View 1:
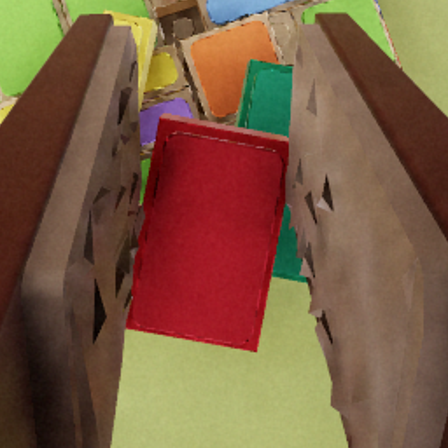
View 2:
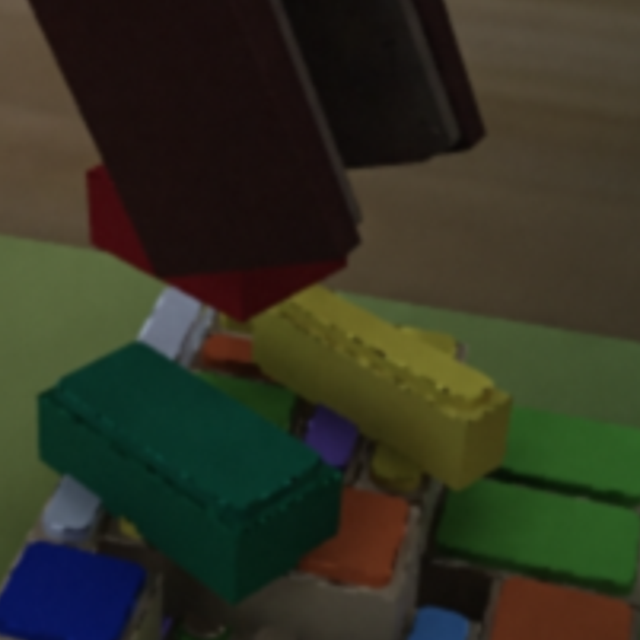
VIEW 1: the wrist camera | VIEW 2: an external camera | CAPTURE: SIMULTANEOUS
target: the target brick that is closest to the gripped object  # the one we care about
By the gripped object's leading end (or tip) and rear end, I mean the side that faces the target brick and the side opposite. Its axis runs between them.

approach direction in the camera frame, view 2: [0.07, 0.85, 0.52]
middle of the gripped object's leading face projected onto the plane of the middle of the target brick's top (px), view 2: (211, 355)
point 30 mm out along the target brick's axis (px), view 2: (190, 180)
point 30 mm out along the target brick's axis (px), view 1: (319, 198)
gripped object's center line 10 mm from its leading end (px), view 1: (208, 235)
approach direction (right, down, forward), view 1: [-0.03, 0.09, 1.00]
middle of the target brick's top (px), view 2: (184, 418)
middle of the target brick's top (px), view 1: (283, 171)
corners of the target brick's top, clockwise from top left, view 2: (48, 381), (138, 336), (331, 457), (237, 513)
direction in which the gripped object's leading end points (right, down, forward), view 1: [-0.04, 0.03, 1.00]
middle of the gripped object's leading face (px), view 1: (206, 216)
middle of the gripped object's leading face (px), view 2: (215, 255)
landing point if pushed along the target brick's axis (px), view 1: (206, 201)
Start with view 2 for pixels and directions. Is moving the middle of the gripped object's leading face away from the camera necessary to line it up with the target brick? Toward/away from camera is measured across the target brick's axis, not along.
no
